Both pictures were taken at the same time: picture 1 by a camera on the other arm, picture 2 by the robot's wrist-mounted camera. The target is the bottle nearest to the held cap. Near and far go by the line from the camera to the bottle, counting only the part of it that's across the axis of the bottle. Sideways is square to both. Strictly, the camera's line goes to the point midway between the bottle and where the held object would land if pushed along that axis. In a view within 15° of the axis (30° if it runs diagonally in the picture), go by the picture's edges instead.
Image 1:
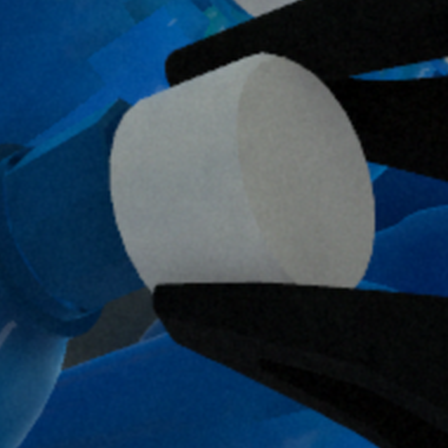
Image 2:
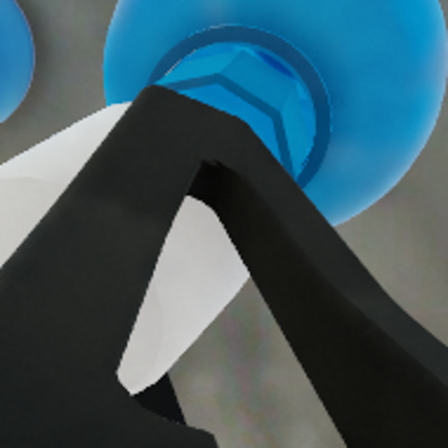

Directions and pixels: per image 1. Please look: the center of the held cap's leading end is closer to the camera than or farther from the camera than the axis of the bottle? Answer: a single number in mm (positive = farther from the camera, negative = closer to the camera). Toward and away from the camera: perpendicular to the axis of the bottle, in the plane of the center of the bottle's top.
-5

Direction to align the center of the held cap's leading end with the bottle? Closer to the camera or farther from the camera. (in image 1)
farther

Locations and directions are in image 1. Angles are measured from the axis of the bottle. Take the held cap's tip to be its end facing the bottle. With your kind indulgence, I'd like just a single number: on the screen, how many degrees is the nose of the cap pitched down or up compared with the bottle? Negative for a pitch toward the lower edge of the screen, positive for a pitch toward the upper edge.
+6°

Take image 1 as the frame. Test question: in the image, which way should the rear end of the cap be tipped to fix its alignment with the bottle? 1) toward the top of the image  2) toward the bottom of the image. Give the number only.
1

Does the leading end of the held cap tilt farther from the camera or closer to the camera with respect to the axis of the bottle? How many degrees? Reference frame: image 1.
14° farther

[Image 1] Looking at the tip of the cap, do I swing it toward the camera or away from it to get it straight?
Toward

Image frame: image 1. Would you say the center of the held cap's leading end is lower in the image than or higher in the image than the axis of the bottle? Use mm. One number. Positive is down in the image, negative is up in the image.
+5

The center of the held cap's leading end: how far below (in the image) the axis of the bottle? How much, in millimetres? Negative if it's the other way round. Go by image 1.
+5
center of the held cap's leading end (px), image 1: (189,207)
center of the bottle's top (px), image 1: (154,181)
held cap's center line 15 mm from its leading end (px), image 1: (262,189)
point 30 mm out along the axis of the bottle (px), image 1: (309,102)
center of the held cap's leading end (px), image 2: (153,212)
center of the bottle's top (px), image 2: (204,162)
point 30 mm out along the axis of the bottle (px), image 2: (147,237)
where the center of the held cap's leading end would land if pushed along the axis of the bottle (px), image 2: (166,196)
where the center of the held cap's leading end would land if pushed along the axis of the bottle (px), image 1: (154,224)
